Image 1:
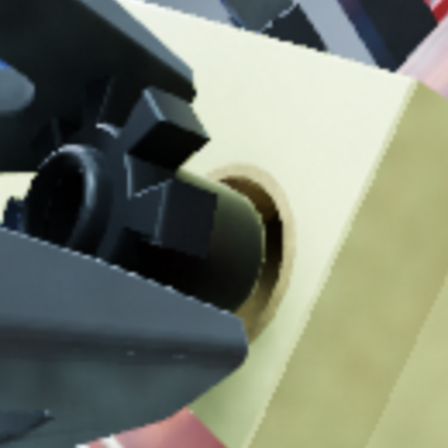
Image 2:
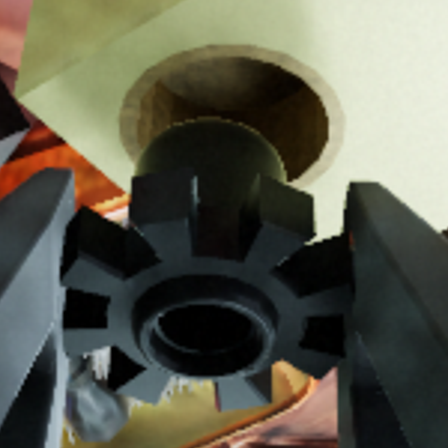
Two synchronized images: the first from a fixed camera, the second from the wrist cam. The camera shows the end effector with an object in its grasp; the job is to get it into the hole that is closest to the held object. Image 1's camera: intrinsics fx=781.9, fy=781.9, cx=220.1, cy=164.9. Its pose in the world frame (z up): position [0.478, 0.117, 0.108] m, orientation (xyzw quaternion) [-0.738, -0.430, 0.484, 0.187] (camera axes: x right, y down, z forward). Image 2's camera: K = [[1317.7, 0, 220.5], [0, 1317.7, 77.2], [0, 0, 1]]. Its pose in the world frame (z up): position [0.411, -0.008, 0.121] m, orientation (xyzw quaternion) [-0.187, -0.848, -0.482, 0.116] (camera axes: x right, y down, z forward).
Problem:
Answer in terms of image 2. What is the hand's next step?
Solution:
Move the object 1.9 mm to the right and 2.4 mm toward the viewer. Then push it straight in.
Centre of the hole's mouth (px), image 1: (219, 258)
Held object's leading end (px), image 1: (220, 258)
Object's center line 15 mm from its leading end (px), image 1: (98, 223)
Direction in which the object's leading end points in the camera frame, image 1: [0.72, 0.28, 0.63]
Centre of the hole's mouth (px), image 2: (231, 129)
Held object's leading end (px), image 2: (210, 167)
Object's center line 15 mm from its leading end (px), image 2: (205, 293)
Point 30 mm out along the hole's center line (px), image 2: (225, 406)
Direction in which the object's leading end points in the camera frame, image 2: [0.02, -0.66, 0.75]
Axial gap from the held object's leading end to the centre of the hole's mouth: 2.6 mm
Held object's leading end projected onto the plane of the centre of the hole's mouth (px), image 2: (210, 147)
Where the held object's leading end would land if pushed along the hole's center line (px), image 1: (238, 264)
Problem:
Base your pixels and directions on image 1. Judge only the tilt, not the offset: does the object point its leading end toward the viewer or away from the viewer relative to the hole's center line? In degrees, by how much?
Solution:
Toward, 1°
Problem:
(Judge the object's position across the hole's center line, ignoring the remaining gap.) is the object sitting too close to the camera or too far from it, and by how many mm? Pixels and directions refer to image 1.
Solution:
too close to the camera, 3.1 mm
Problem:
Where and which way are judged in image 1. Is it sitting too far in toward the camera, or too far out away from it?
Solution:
Too far in toward the camera
